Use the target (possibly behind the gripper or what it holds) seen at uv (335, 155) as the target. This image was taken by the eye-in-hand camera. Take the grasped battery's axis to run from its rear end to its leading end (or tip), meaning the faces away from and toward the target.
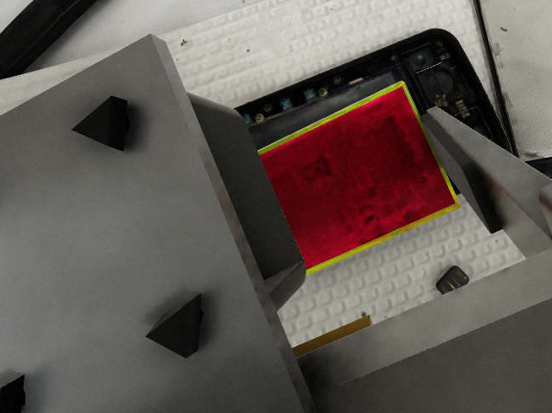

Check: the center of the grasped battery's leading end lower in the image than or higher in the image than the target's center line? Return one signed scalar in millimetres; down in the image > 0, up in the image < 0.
14.6
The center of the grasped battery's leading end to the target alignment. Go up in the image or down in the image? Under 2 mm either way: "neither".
Up
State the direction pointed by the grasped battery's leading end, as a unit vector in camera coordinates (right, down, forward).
[-0.01, -0.26, 0.97]
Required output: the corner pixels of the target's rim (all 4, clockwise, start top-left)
[145, 146], [449, 22], [519, 164], [205, 307]
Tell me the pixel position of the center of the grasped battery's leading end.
[332, 189]
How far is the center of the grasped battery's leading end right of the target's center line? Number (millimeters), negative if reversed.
-0.9
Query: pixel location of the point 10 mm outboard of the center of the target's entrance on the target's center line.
[335, 152]
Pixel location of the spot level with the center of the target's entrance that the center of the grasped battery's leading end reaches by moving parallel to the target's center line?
[332, 191]
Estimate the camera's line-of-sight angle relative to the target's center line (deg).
6
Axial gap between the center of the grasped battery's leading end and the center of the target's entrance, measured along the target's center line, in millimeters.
Can't tell exactly when looking along the axis: roughly 19 to 36 mm. A look from the side would help.
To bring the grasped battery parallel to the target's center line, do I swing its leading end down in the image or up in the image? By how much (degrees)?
24° down
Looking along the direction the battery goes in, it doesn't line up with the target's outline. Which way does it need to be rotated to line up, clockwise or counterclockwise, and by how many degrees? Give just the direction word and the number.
clockwise 3
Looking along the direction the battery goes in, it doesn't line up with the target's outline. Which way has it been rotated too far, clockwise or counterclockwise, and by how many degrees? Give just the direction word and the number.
counterclockwise 3
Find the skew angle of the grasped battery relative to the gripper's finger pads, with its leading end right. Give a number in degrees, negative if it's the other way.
0
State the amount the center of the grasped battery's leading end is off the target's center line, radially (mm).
14.6
